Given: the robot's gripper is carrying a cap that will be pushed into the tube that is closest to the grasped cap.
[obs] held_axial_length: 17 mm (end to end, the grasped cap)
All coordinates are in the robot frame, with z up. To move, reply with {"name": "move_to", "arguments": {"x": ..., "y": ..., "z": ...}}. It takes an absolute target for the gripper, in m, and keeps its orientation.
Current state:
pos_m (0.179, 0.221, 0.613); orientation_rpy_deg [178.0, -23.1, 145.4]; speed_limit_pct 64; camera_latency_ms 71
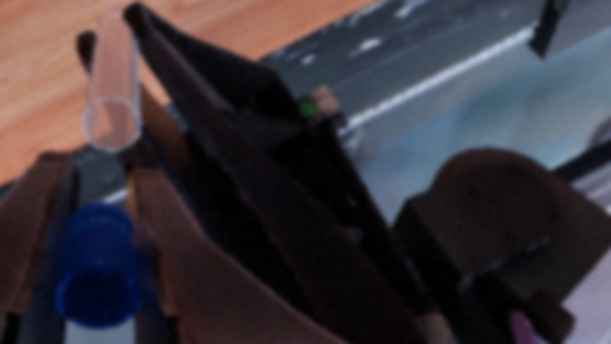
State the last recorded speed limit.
64%
